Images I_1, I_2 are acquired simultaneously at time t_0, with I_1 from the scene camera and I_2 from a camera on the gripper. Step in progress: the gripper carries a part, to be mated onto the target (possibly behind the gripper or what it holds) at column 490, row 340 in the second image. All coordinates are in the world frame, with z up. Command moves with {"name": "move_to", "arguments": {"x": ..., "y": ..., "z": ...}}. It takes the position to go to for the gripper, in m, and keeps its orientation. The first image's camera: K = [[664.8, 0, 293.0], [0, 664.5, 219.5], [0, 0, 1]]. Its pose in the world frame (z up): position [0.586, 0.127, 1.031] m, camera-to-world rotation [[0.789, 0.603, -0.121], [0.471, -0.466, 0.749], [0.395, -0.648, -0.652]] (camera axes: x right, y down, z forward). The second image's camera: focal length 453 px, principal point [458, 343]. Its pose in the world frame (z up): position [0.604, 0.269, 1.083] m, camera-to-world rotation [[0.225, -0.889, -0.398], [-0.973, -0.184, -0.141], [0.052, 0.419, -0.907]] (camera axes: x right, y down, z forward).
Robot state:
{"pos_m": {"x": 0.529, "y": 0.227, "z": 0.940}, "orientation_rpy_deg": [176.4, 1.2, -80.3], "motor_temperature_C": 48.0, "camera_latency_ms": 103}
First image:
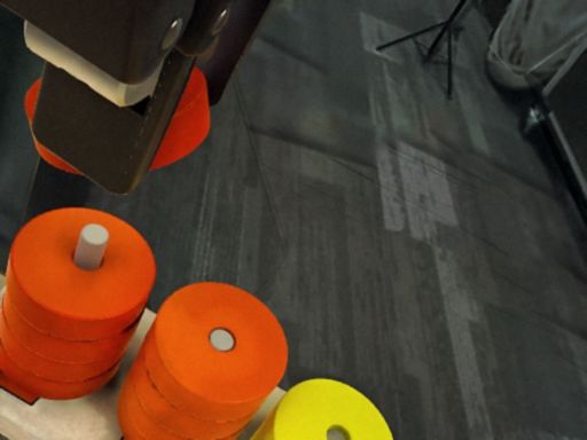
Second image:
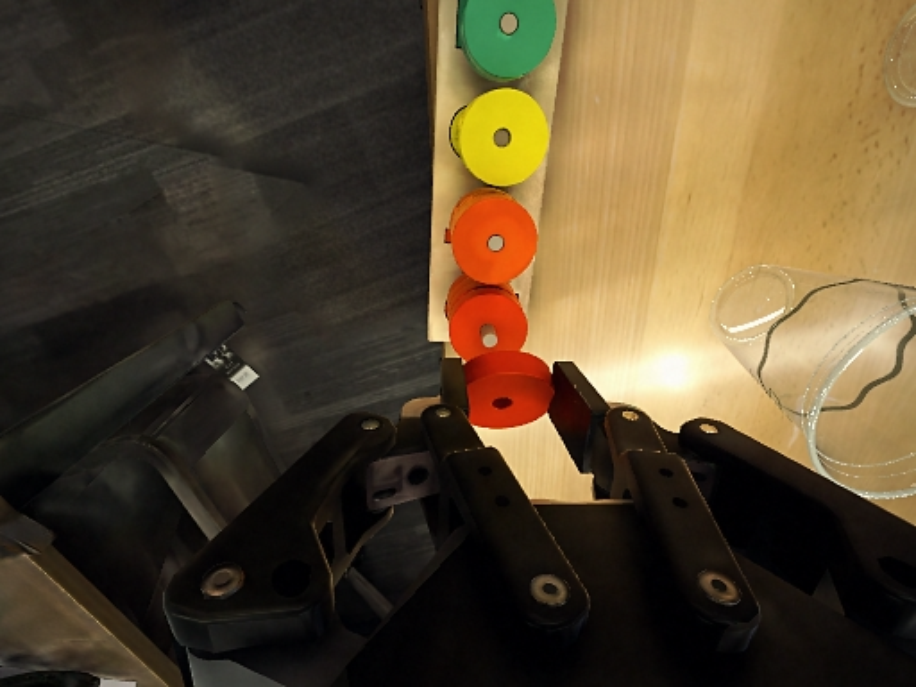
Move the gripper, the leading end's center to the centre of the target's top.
{"name": "move_to", "arguments": {"x": 0.530, "y": 0.227, "z": 0.905}}
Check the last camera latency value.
103 ms
